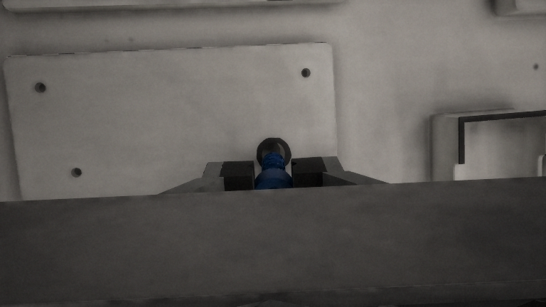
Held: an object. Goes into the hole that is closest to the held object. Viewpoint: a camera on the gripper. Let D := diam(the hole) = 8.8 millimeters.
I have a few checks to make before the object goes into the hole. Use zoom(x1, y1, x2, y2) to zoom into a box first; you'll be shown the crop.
zoom(230, 120, 330, 220)
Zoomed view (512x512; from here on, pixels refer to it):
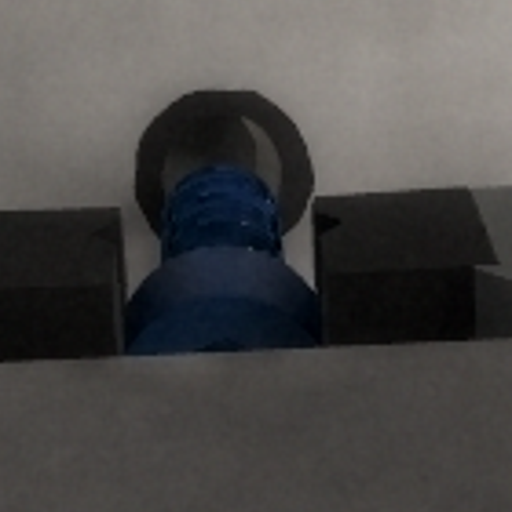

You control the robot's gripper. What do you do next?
Swing the object's tail end 10° right and 13° up in the image, pivoting on its leading end. Move the object 1 mm right and 2 mm up in the image. Then push it straight in.
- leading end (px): (220, 216)
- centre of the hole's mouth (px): (223, 175)
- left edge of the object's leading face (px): (161, 214)
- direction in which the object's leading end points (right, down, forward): [0.00, -0.34, 0.94]
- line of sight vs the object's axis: 21°
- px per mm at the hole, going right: 13.8

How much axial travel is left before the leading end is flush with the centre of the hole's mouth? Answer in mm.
Unclear from nearly end-on: about 0 to 13 mm. A look from the side would help.
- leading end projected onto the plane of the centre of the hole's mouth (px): (211, 209)
